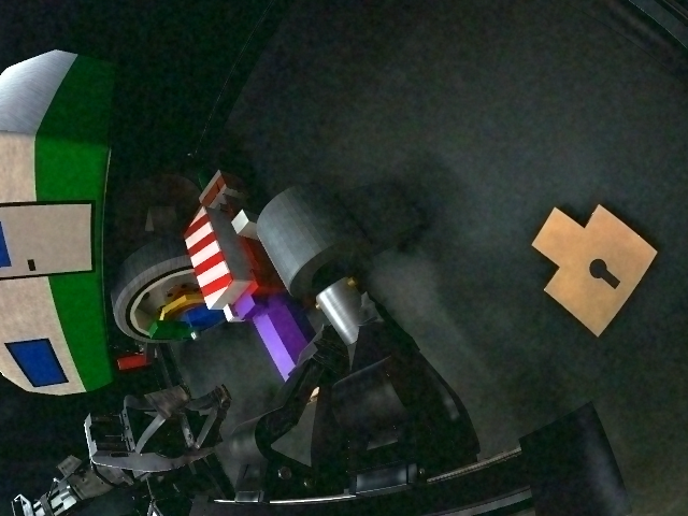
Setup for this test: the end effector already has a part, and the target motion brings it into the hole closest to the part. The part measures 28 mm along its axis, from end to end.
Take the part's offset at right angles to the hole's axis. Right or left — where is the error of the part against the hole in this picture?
Left

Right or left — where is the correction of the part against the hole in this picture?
Right

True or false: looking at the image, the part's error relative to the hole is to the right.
False

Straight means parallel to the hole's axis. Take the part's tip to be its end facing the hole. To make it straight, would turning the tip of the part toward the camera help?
No

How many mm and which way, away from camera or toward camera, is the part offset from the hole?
2.1 mm away from the camera.

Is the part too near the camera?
No
